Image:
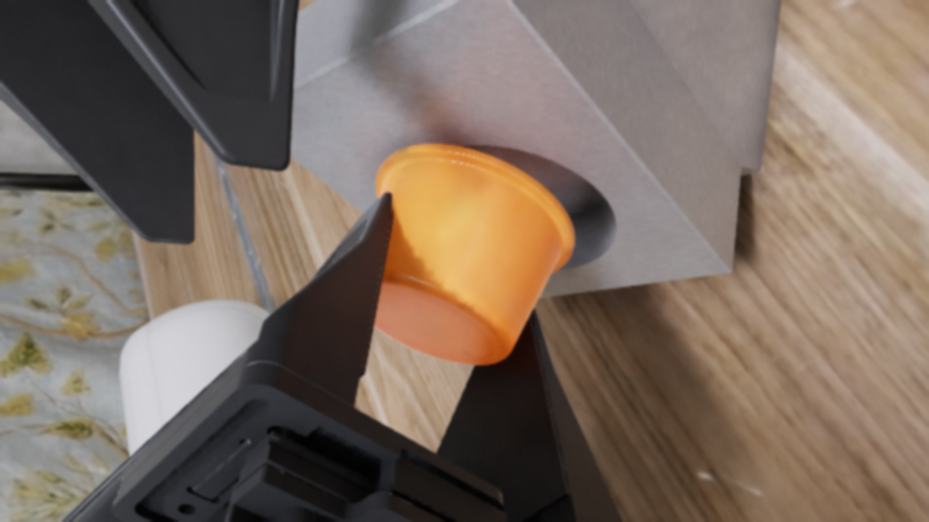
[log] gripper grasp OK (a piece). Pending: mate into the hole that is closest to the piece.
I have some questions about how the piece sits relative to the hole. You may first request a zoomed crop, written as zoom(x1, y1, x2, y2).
zoom(230, 0, 670, 440)
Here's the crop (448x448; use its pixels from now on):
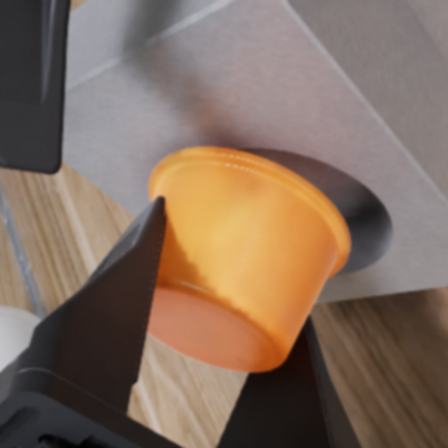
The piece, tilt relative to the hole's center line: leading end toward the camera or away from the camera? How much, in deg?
0°
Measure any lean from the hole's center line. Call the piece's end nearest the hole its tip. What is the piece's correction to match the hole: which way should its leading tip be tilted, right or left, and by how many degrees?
Left, 6 degrees
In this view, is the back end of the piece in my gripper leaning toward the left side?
Yes
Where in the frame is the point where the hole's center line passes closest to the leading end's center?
x=280, y=231
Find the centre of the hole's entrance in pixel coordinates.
x=283, y=219
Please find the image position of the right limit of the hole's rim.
x=388, y=249
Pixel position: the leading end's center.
x=248, y=219
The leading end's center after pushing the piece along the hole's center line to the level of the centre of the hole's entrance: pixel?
x=251, y=207
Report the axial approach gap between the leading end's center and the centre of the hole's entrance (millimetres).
4 mm
